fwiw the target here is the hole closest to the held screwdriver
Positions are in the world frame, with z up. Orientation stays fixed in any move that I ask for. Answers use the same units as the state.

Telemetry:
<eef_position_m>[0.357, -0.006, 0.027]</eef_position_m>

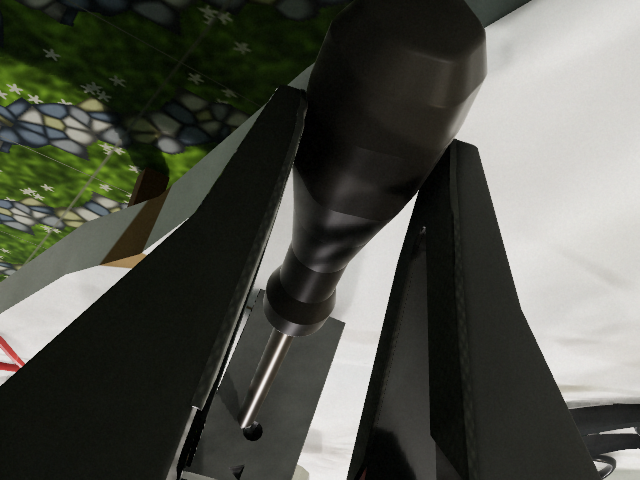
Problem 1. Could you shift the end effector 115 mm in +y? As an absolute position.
[0.357, 0.109, 0.027]
